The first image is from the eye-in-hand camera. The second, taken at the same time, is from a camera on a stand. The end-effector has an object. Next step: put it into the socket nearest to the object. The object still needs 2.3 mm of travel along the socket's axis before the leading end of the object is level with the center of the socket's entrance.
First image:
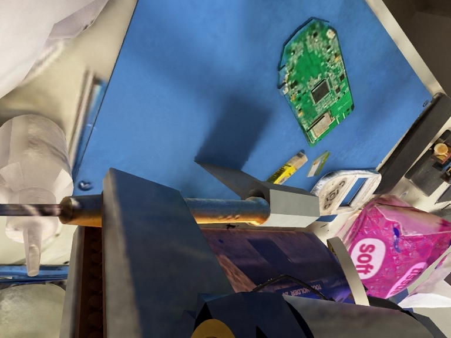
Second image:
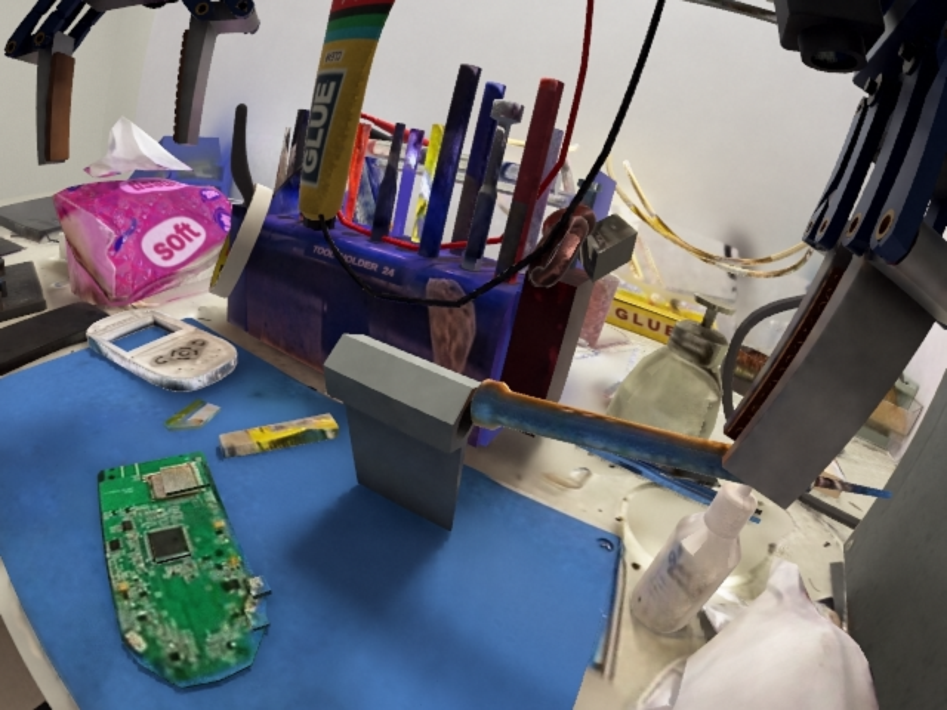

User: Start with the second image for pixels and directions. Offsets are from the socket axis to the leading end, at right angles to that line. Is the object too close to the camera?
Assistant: Yes.
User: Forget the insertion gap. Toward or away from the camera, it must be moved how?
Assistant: Away from the camera
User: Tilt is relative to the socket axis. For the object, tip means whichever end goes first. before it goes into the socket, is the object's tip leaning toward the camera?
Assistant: no
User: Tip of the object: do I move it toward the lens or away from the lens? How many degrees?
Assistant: Toward the lens, 12°
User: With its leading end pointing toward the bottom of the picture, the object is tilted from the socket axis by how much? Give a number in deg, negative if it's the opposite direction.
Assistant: 7
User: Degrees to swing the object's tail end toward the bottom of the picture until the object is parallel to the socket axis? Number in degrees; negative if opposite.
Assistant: 7
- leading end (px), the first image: (258, 211)
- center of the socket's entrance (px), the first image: (254, 202)
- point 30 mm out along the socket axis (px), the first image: (213, 198)
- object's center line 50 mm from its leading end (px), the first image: (198, 210)
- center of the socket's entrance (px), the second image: (468, 418)
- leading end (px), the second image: (479, 401)
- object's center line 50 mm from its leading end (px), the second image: (639, 441)
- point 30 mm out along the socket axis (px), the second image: (555, 455)
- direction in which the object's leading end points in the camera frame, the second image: [-0.86, -0.18, 0.47]
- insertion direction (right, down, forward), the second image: [-0.89, -0.34, 0.30]
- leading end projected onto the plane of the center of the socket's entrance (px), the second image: (473, 399)
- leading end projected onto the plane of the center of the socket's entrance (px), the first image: (261, 211)
